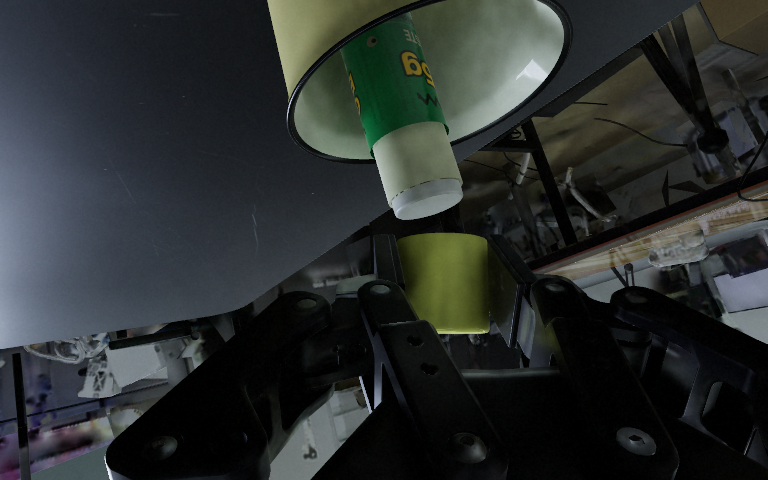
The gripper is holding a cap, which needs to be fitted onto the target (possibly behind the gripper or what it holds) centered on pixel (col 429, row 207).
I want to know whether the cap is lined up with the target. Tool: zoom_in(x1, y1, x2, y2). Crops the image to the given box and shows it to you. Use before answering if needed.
zoom_in(350, 150, 560, 360)
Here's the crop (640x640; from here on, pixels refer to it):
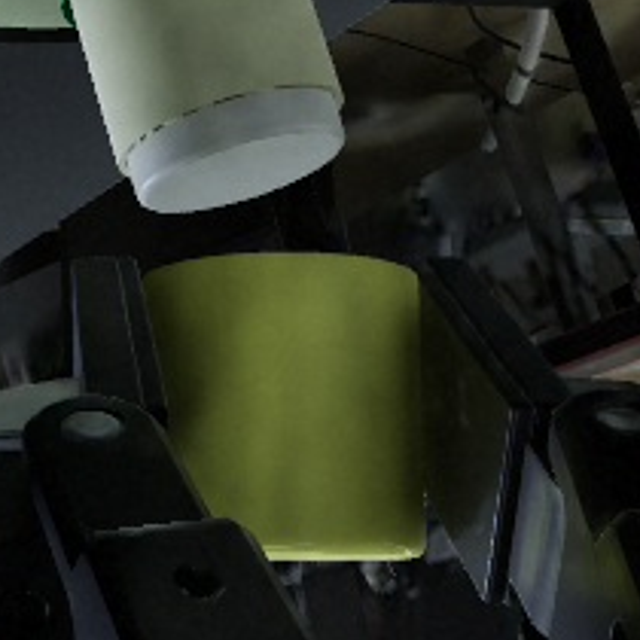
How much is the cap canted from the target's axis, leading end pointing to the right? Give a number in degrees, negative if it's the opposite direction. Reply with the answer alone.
15.7
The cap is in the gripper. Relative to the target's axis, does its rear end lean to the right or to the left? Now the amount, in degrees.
Left, 15.7 degrees
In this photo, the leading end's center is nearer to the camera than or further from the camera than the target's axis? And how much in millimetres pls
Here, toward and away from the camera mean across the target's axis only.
Nearer, 4.5 mm
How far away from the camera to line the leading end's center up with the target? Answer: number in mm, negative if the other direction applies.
4.5
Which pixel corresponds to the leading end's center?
(277, 281)
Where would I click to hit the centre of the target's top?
(243, 174)
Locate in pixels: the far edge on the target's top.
(251, 200)
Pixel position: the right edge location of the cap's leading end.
(418, 277)
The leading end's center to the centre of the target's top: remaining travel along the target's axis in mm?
14.0 mm
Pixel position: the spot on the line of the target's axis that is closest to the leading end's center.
(278, 289)
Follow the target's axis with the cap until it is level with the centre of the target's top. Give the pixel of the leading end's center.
(241, 164)
